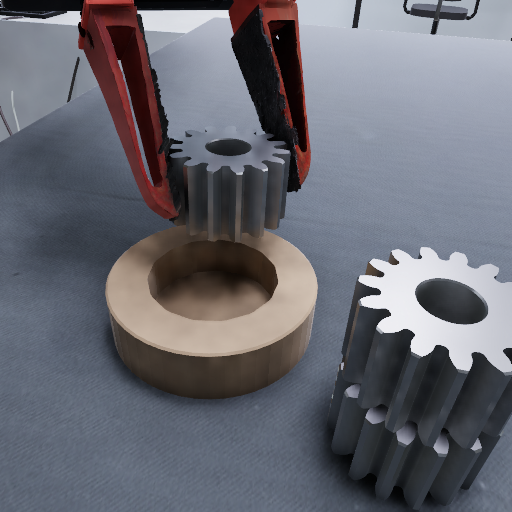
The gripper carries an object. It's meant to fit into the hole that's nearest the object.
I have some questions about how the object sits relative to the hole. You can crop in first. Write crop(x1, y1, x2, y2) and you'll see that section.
crop(70, 160, 330, 420)
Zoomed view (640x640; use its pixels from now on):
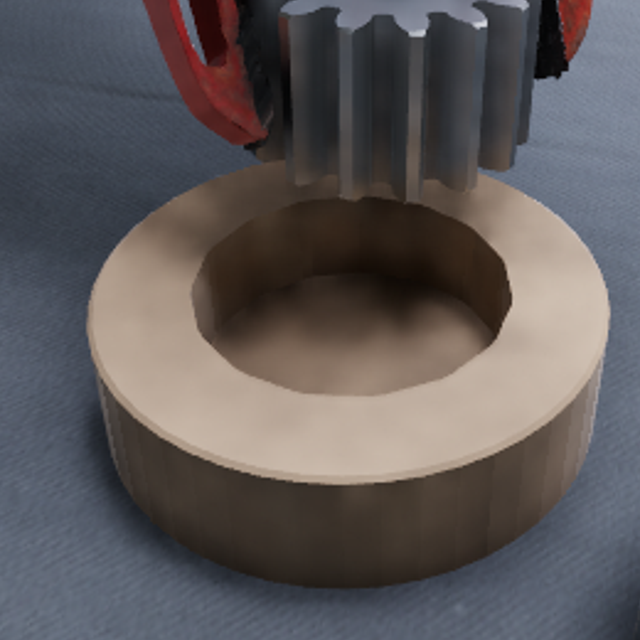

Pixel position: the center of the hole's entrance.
[353, 285]

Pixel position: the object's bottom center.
[387, 127]

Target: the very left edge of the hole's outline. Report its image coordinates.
[191, 286]

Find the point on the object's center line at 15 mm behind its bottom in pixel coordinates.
[388, 35]

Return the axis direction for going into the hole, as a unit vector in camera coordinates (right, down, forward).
[-0.04, 0.81, 0.59]

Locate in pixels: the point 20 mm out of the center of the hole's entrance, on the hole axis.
[351, 164]

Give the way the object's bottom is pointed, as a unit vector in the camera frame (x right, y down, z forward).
[-0.05, 0.82, 0.57]

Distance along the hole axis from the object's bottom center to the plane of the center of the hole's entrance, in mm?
12 mm

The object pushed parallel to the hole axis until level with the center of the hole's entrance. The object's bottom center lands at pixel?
[387, 195]

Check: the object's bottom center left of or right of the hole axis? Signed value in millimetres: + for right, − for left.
+5

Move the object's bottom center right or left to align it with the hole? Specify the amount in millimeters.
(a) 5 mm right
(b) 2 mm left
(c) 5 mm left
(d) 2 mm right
c

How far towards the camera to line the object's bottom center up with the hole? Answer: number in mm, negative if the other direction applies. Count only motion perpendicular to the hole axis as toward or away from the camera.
+23

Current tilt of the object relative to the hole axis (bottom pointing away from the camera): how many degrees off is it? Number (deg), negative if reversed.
-1
